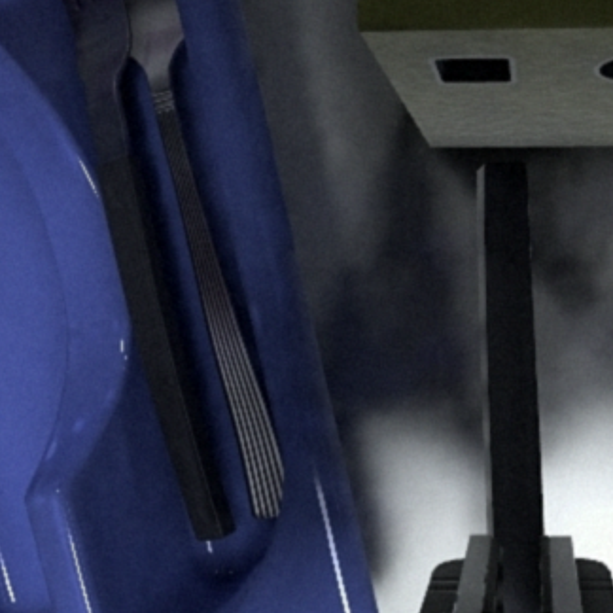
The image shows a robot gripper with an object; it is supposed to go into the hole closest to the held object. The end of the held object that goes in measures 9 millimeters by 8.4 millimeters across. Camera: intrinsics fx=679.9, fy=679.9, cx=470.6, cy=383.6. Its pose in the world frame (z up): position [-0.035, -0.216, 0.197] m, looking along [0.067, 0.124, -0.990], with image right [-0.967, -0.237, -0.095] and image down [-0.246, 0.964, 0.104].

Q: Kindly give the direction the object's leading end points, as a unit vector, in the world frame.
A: [0.28, -0.96, 0.04]
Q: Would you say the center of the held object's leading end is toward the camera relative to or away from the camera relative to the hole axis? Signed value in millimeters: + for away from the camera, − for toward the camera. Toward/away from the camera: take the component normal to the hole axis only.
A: -0.2
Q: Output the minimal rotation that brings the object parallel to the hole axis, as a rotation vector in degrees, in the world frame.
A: [3, 1, -4]
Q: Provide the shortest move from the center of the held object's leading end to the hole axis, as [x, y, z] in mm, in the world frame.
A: [5.6, 1.2, 0.2]
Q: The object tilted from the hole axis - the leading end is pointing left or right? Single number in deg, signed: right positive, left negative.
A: -4
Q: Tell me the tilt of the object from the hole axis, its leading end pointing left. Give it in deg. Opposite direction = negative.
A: 4
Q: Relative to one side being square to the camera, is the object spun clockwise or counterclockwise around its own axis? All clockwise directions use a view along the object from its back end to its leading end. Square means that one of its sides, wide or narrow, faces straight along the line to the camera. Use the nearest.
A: Clockwise
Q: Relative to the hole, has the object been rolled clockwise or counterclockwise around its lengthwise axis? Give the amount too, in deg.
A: Clockwise, 15°
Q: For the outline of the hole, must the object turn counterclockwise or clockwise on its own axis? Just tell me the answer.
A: Counterclockwise
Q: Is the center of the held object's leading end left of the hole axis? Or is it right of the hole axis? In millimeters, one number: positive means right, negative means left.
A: 5.7
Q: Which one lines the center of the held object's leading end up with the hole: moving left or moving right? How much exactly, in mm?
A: Left, 5.7 mm
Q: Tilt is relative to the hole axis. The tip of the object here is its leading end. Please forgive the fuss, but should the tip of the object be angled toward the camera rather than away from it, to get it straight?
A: No
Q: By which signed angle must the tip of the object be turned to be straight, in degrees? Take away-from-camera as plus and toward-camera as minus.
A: +2°
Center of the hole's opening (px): [474, 71]
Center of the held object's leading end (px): [501, 165]
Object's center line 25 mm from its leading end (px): [506, 294]
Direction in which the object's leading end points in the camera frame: [-0.05, -0.99, -0.14]
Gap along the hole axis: 17.7 mm
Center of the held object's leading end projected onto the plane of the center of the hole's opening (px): [503, 71]
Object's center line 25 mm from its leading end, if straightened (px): [498, 294]
